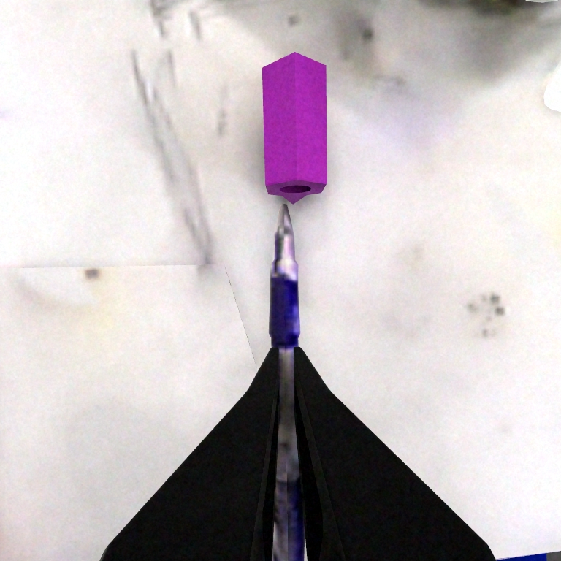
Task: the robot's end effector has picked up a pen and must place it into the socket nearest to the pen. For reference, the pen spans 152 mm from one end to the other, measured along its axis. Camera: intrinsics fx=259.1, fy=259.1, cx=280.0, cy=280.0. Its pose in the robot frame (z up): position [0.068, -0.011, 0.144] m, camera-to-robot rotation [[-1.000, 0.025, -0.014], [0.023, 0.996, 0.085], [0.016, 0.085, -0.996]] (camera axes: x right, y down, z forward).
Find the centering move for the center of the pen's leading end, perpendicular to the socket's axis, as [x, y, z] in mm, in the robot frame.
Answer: [-5.0, 0.0, 2.0]

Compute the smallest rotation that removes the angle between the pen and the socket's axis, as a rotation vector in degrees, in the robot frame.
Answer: [-10, 0, 1]

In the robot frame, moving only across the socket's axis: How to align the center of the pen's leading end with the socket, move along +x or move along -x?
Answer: -x

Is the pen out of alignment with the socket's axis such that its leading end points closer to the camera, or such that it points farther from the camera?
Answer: farther

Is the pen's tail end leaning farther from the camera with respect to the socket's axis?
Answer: no

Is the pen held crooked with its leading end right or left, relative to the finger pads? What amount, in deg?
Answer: 0°

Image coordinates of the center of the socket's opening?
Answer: (295, 189)

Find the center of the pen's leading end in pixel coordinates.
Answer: (283, 204)

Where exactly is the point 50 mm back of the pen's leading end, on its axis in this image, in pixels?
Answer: (285, 321)

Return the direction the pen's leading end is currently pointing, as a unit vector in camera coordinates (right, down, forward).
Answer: [-0.01, -1.00, 0.08]

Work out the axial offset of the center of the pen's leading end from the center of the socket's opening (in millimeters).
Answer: 5.8 mm
